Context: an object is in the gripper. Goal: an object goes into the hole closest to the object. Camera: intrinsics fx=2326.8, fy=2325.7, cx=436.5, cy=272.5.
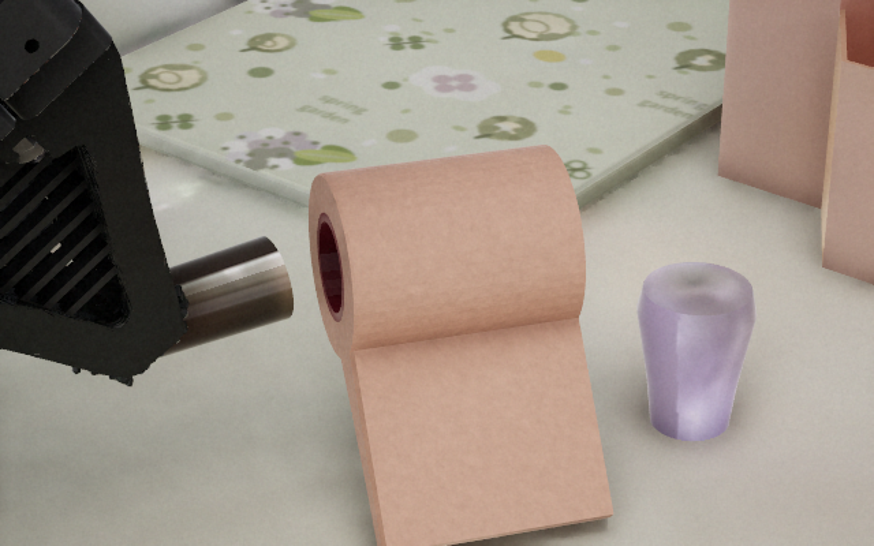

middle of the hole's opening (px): (330, 267)
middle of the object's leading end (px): (274, 277)
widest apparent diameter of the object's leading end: 87 px
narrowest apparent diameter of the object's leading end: 27 px
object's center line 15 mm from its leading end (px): (206, 299)
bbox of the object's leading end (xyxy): [256, 236, 293, 318]
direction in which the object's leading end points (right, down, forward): [0.88, -0.29, 0.38]
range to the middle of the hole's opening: 47.3 cm
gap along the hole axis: 11.6 mm
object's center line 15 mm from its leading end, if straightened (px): (201, 287)
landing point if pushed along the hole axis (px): (330, 269)
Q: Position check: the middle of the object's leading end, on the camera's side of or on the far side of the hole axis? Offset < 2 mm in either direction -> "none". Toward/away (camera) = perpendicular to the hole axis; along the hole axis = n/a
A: none
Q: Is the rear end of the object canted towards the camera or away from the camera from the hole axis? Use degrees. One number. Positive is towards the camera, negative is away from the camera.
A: 8
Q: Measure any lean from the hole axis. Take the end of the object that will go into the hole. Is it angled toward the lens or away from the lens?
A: Away from the lens
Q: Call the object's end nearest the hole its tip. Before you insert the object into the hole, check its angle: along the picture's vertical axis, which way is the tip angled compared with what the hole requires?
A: Up
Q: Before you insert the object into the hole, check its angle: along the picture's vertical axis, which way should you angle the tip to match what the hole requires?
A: Down
